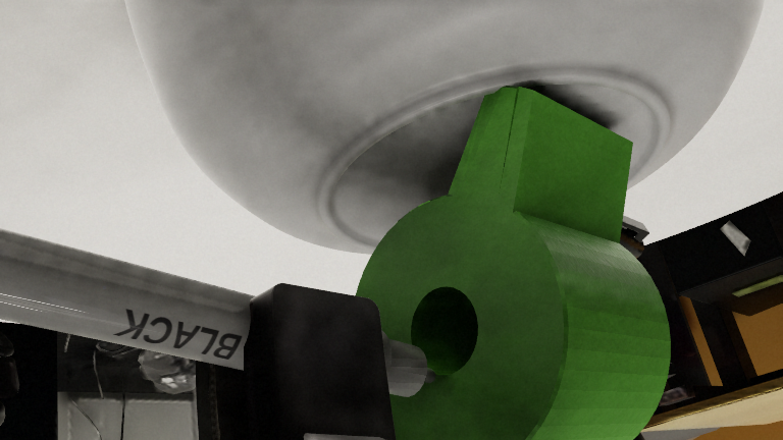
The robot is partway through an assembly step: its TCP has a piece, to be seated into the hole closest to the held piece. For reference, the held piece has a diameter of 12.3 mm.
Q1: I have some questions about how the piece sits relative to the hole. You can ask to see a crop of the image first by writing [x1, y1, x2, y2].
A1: [350, 200, 590, 440]
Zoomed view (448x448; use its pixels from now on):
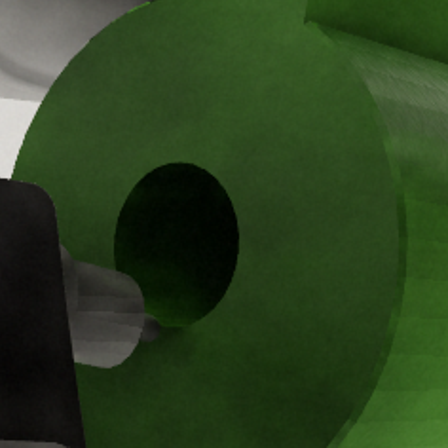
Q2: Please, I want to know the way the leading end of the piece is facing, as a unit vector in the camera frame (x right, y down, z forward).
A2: [0.73, 0.30, 0.61]
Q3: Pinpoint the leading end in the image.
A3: x=156, y=330
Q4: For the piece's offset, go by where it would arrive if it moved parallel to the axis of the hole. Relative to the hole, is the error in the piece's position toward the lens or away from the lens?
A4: Away from the lens
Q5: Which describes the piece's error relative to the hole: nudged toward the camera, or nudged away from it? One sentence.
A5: It's nudged away from the camera.
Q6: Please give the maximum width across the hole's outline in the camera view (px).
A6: 165
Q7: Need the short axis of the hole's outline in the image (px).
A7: 124
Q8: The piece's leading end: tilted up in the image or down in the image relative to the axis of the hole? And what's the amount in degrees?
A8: 8 degrees down
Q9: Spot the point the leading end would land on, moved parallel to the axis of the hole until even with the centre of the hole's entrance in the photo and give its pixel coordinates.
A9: x=161, y=330
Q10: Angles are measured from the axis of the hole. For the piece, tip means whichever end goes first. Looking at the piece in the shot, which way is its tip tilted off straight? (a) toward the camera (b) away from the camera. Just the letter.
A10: a
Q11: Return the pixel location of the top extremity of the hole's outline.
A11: x=179, y=162
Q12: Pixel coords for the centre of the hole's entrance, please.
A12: x=173, y=243
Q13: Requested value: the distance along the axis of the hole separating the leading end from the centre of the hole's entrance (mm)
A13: 0.8
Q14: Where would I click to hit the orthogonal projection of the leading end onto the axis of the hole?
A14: x=168, y=243
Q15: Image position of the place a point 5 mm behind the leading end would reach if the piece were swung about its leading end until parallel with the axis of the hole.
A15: x=124, y=329
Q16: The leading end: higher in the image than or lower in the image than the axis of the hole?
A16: Lower
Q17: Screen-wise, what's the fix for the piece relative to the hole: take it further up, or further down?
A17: Take it further up on the screen.
